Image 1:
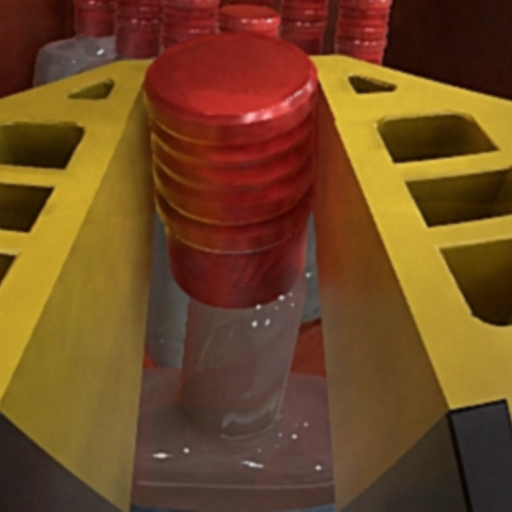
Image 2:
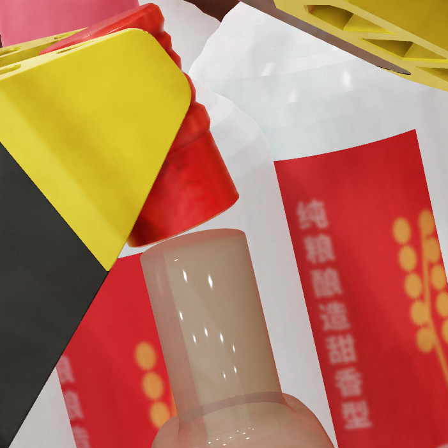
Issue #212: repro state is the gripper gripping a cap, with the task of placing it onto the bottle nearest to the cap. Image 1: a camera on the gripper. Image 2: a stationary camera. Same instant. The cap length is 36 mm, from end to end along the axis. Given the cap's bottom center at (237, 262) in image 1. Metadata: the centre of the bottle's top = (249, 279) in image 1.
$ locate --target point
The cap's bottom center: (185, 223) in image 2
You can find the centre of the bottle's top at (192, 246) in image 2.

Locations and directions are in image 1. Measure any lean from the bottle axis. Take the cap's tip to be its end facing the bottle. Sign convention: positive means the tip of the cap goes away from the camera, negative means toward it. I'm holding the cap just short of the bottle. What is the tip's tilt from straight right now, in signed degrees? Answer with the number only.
12
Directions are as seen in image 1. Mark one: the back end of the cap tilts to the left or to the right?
left
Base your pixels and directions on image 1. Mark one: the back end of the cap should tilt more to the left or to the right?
right
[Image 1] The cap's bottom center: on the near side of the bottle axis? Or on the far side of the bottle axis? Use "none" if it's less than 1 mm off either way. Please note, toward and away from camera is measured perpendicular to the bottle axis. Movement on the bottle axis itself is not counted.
none
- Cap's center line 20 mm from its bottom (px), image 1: (234, 167)
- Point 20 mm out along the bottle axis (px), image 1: (263, 175)
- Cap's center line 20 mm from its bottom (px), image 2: (136, 117)
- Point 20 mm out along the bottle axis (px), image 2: (166, 134)
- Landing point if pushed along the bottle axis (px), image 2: (189, 243)
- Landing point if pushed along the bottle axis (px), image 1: (235, 279)
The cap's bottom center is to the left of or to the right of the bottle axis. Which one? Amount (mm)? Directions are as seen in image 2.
0 mm
